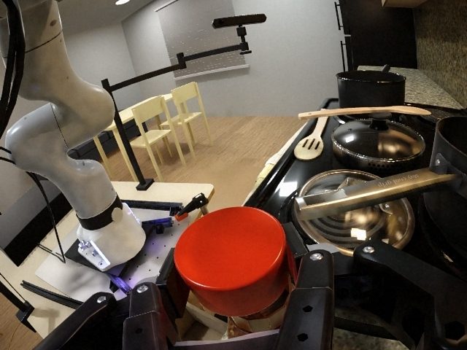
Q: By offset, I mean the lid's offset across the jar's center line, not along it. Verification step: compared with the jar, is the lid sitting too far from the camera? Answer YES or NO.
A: NO

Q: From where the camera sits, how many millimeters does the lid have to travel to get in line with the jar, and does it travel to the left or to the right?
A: 7.3 mm, to the right

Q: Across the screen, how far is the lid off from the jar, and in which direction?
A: 7.3 mm to the left
